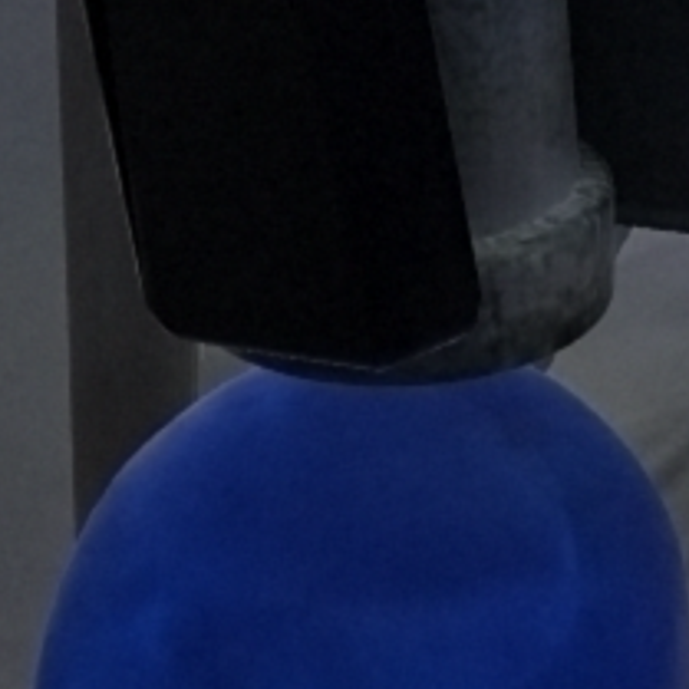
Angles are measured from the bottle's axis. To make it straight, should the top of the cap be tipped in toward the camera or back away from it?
It should be tipped 18 degrees in toward the camera.
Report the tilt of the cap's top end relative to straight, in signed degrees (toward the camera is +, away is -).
-18°
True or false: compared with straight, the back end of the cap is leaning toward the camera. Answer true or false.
false
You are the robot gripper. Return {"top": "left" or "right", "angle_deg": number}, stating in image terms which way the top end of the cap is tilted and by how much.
{"top": "left", "angle_deg": 3}
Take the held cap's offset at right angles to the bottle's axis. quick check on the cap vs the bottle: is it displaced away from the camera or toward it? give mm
away from the camera, 6.9 mm
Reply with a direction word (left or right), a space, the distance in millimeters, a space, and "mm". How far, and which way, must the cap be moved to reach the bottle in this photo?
left 1.1 mm
